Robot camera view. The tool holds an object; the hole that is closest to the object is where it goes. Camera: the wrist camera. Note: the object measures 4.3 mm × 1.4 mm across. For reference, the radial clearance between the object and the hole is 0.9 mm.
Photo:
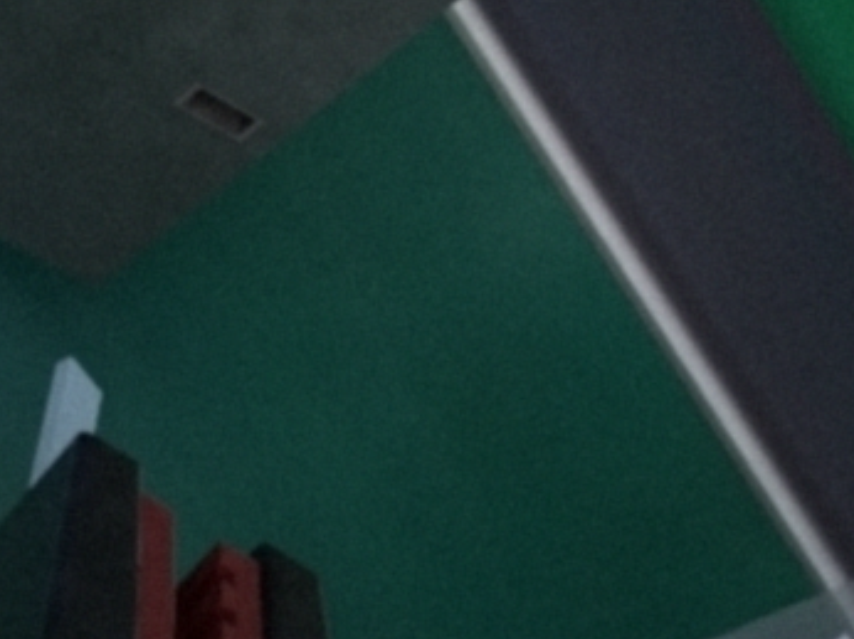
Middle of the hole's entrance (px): [219, 112]
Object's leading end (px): [79, 378]
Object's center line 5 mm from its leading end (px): [70, 419]
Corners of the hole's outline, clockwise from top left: [180, 104], [200, 87], [257, 120], [237, 136]
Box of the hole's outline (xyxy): [180, 87, 257, 136]
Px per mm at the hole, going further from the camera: 7.4
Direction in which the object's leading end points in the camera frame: [0.15, -0.64, 0.76]
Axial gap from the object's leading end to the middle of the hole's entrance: 29.5 mm
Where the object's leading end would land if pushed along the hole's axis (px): [148, 97]
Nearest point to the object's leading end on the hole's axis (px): [155, 394]

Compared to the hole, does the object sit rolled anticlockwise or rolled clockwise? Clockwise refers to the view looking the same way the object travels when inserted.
Clockwise

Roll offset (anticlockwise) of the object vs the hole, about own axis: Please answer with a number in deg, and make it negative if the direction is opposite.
-21

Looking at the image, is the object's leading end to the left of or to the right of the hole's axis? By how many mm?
Left, 6.2 mm

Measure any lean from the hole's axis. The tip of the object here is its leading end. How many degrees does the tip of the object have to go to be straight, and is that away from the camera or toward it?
17°, toward the camera

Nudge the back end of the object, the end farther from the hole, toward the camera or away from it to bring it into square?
Away from it
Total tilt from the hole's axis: 17°
